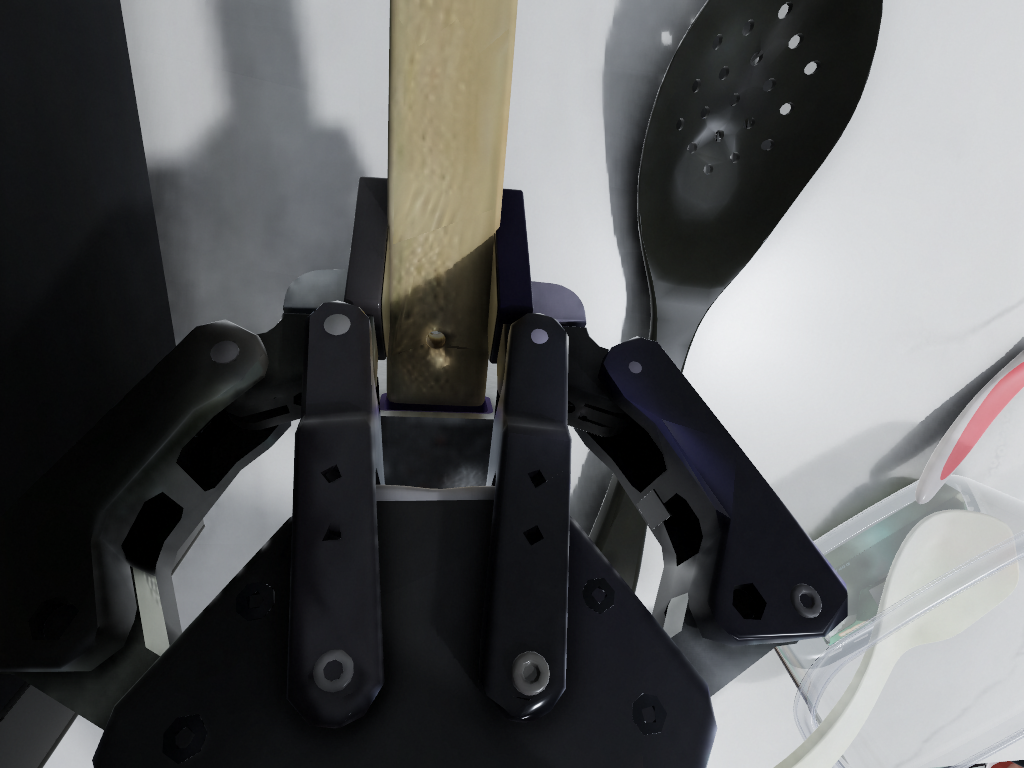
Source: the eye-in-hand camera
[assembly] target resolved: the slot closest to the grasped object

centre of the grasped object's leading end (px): (436, 398)
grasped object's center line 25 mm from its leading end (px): (441, 308)
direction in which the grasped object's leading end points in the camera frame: [-0.11, 0.89, 0.45]
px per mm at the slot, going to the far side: 1.4
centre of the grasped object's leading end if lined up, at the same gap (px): (436, 398)
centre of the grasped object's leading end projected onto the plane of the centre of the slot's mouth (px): (436, 402)

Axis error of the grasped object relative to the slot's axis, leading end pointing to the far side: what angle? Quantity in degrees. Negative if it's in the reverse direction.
8

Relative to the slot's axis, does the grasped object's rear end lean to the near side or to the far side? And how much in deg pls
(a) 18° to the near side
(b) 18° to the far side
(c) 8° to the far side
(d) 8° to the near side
d

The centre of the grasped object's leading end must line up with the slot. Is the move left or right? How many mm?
0 mm

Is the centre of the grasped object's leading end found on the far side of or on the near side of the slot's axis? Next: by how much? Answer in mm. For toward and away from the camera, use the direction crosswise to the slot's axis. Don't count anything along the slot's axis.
0 mm
